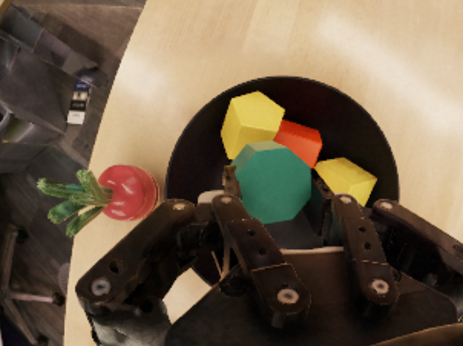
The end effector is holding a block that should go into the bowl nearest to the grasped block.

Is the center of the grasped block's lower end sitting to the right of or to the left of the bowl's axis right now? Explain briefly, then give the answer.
Leading end at (262, 172), bowl at (285, 196)
Gap along the axis ≈ 21.1 mm
Pushed straight in, it lands at (262, 172)
Its miss has a component of 23.3 px to the left
Scale that way ≈ 1.47 px/mm
Offset = 23.3 / 1.47 = 15.9 mm
So: left
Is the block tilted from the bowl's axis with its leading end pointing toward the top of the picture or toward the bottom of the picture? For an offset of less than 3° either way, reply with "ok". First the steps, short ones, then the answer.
Leading end at (262, 172)
30 mm back along its center line: (272, 183)
If it were straight, that would be at (261, 171)
The difference has a component of 12.3 px toward the bottom of the picture
At about 1.96 px/mm, that's 12.3 / 1.96 = 6.3 mm
Its rear end leans asin(6.3 / 30) = 12° that way, so its leading end points toward the top of the picture
So: up
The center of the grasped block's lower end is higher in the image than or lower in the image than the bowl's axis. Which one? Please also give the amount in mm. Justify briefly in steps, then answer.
Leading end at (262, 172), bowl at (285, 196)
Gap along the axis ≈ 21.1 mm
Pushed straight in, it lands at (262, 172)
Its miss has a component of 23.5 px toward the top of the picture
Scale that way ≈ 1.47 px/mm
Offset = 23.5 / 1.47 = 16.0 mm
So: higher, 16.0 mm
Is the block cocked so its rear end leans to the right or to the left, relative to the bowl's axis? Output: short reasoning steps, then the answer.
Leading end at (262, 172)
30 mm back along its center line: (272, 183)
If it were straight, that would be at (261, 171)
The difference has a component of 10.8 px to the right
At about 1.96 px/mm, that's 10.8 / 1.96 = 5.5 mm
Its rear end leans asin(5.5 / 30) = 11° that way, so its leading end points to the left
So: right
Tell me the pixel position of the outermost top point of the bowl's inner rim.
(283, 77)
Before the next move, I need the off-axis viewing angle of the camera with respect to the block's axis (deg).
15°
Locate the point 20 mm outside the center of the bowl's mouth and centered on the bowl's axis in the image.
(287, 198)
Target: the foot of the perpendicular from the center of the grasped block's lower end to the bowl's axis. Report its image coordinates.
(288, 198)
